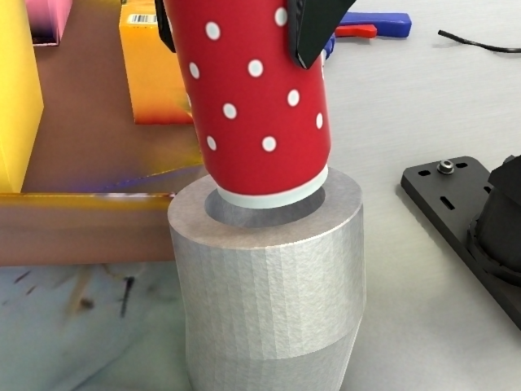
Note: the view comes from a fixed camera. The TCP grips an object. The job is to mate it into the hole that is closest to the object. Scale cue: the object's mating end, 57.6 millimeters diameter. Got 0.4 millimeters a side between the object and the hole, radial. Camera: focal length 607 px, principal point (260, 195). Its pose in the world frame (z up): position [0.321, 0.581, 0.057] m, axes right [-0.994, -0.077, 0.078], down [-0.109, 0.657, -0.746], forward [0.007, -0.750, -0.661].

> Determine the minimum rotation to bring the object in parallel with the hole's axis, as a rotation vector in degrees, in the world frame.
[7, -3, -2]
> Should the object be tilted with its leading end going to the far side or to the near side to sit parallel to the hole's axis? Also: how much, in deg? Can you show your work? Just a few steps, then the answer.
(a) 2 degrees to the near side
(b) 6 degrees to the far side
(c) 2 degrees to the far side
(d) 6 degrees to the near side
If it were straight, the object would be seen about 66° from end-on
It's seen about 60° from end-on
Its tail end leans 66 - 60 = 6° to the near side, so its leading end points to the far side
=> d
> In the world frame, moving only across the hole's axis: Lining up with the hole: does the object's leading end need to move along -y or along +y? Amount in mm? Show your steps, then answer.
Move right ≈ -4.6 mm, along [-0.98, -0.13, 0.16]
Move to the far side ≈ 7.4 mm, along [0.08, -0.96, -0.28]
y: -4.6 × -0.13 + 7.4 × -0.96 = -6.5 mm
=> -y, 6.5 mm
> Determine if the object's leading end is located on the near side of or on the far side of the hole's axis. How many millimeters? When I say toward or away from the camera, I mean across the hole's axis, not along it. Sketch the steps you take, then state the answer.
Leading end at (272, 176), hole at (264, 198)
Gap along the axis ≈ 14.0 mm
Pushed straight in, it lands at (274, 203)
Its miss has a component of 6.8 px to the near side
Scale that way ≈ 0.92 px/mm
Offset = 6.8 / 0.92 = 7.4 mm
=> Near side, 7.4 mm
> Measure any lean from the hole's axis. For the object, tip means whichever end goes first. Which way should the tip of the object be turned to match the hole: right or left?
Left
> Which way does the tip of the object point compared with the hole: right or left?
Right
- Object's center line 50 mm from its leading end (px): (253, 74)
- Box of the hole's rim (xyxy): [203, 173, 325, 227]
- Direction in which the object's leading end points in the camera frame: [0.17, 0.83, 0.53]
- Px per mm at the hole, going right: 2.1
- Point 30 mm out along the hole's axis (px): (258, 139)
